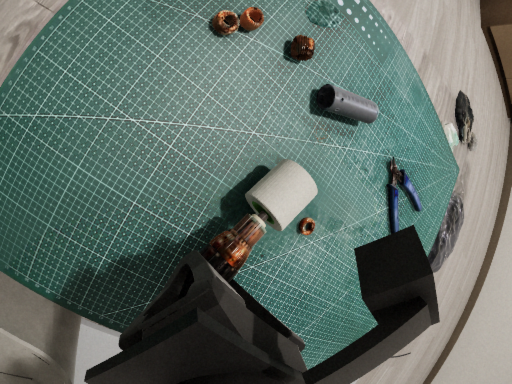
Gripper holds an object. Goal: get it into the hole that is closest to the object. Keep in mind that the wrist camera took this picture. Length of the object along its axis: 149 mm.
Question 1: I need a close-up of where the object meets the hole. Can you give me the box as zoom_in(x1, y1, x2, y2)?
zoom_in(180, 180, 300, 300)
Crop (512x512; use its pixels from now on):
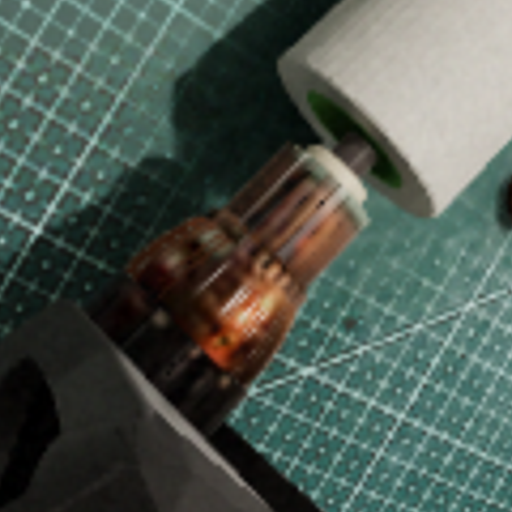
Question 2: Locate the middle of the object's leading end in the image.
[364, 144]
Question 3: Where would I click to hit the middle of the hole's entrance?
[354, 140]
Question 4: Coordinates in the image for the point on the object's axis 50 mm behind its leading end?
[154, 357]
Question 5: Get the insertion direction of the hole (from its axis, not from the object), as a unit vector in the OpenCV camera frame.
[0.70, -0.66, 0.26]
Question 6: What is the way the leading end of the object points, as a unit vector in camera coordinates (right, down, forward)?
[0.69, -0.68, 0.24]
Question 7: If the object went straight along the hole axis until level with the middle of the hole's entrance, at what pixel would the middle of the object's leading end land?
[370, 138]
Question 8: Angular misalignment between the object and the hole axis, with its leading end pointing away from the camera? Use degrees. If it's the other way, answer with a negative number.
-0.9
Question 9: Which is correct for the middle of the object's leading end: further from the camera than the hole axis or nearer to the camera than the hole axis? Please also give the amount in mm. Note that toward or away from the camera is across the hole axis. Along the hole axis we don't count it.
Can't tell exactly from this view: somewhere between 18.0 mm nearer and 4.0 mm nearer. I'd look again from closer, or from another side.
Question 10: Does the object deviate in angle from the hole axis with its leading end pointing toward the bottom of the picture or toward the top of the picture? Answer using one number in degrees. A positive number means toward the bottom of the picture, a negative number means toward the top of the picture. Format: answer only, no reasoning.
-1.6
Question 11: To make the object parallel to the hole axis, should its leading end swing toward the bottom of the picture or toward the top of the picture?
Down
